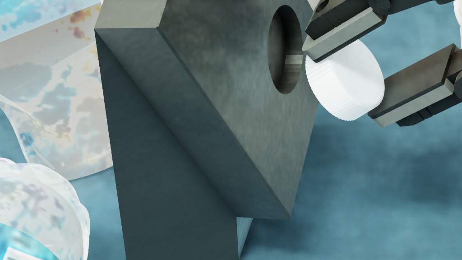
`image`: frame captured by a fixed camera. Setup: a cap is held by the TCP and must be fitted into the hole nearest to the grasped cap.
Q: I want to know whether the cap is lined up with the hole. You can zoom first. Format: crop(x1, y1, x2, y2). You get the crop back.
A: crop(210, 0, 460, 250)
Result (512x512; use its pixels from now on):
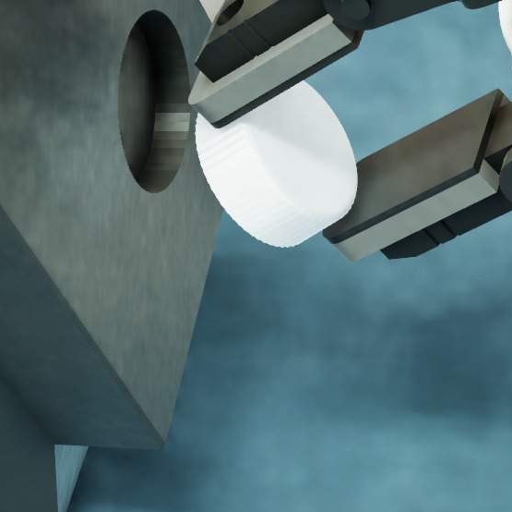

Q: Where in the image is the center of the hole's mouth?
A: (155, 101)

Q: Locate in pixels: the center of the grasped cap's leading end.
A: (255, 169)

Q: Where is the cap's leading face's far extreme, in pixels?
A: (302, 159)

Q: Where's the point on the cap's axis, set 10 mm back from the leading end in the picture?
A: (294, 146)

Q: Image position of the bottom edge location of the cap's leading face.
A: (285, 248)

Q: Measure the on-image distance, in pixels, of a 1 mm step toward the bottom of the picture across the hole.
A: 5.4

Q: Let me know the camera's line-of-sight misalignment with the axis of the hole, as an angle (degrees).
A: 67°

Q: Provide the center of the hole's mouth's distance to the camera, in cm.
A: 54.3 cm

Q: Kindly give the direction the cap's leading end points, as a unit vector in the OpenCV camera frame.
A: [-0.67, 0.41, 0.61]

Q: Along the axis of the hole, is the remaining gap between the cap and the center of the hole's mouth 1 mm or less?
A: No

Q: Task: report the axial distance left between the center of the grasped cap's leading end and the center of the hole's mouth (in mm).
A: 18 mm

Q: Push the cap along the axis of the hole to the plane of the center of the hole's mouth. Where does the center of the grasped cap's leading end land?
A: (164, 169)

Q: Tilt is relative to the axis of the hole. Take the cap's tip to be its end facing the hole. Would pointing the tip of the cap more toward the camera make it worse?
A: No

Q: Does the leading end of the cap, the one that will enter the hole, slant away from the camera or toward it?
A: away

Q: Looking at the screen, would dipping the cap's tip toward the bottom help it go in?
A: No

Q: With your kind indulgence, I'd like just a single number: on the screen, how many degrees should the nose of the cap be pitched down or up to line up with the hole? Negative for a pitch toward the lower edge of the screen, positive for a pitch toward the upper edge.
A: +26°

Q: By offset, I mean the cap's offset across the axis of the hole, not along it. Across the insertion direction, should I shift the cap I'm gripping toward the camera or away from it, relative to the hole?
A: I should shift it toward the camera.

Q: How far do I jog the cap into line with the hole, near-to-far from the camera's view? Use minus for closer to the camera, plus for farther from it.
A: -4 mm
